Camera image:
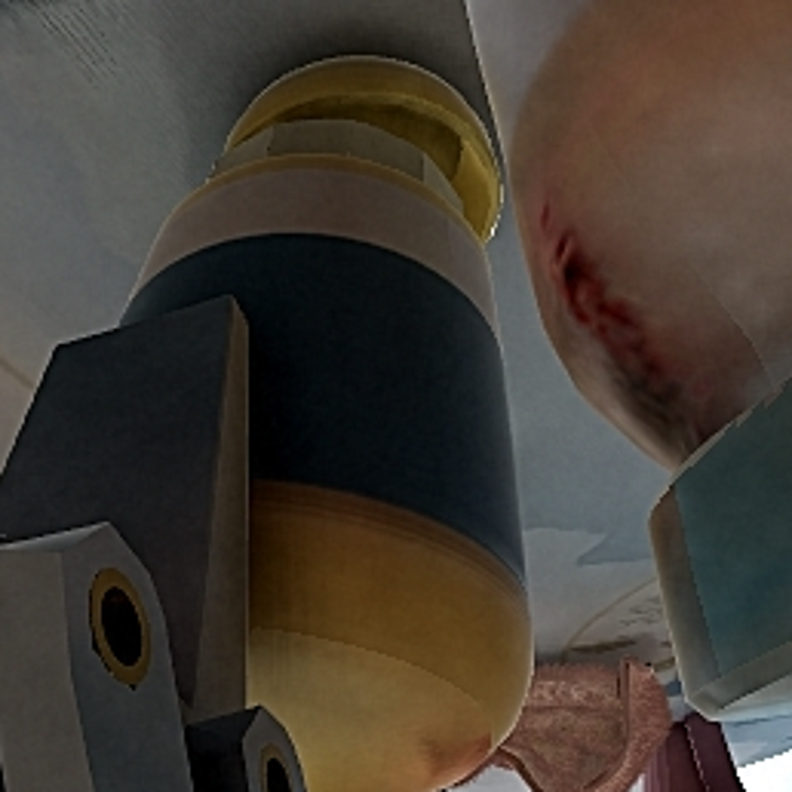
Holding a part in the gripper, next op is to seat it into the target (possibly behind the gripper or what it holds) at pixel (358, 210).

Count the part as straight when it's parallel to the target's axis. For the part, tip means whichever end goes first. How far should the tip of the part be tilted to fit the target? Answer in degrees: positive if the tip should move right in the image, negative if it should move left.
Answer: -4°
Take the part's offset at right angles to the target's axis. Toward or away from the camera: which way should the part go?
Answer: Away from the camera
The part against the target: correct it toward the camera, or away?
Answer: away
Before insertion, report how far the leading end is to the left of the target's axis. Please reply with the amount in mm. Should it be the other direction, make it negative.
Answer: +6
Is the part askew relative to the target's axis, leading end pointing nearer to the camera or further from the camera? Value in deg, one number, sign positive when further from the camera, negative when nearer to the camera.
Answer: +8
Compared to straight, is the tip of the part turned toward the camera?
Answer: No
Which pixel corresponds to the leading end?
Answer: [328, 235]
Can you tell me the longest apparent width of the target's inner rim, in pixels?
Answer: 262 px
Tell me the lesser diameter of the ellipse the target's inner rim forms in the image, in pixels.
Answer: 196 px
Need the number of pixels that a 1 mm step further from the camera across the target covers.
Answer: 3.5
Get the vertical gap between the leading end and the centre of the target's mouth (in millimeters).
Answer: 13 mm
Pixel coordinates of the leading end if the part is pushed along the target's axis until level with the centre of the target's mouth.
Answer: [328, 195]
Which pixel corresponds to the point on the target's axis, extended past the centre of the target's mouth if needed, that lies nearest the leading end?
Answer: [360, 251]
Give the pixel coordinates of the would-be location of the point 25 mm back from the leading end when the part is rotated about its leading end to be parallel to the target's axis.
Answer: [326, 328]
